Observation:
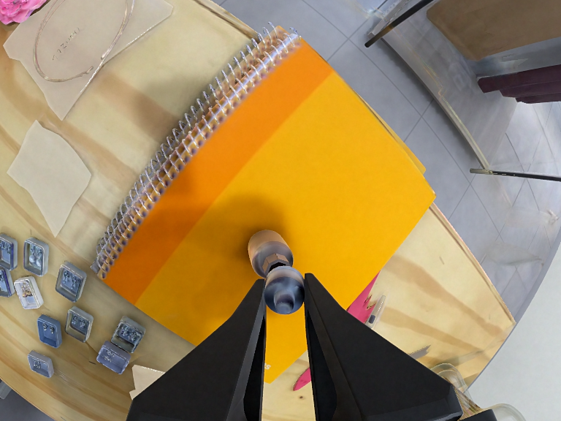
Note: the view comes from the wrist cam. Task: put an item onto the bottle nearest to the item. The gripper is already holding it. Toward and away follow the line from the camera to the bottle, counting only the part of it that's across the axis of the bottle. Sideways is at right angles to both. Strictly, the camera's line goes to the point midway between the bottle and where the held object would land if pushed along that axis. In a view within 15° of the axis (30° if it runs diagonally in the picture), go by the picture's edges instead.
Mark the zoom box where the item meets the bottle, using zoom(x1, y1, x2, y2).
zoom(230, 240, 330, 340)
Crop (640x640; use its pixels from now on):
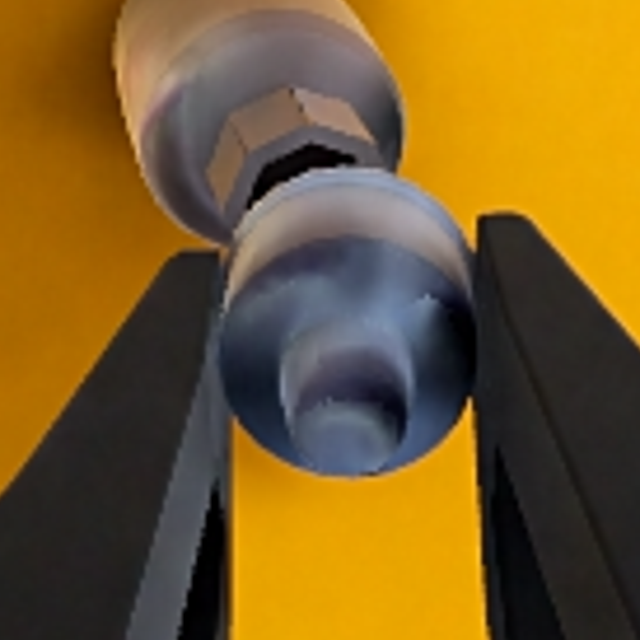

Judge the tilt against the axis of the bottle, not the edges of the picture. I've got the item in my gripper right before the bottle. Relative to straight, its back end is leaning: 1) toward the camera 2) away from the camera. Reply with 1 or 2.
1

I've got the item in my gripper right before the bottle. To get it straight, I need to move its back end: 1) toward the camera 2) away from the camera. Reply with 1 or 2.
2

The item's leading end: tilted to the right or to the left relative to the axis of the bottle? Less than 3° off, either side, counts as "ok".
right

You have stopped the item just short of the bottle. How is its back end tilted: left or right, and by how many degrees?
Left, 9°

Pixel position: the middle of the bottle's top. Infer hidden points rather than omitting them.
(312, 206)

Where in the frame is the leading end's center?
(351, 288)

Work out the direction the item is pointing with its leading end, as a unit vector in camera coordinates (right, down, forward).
[0.02, -0.10, 0.99]

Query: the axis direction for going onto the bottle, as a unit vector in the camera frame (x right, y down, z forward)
[-0.19, -0.17, 0.97]

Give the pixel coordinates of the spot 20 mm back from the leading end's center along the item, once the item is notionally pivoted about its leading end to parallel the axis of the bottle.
(427, 439)

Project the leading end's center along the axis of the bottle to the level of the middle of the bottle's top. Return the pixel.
(315, 214)
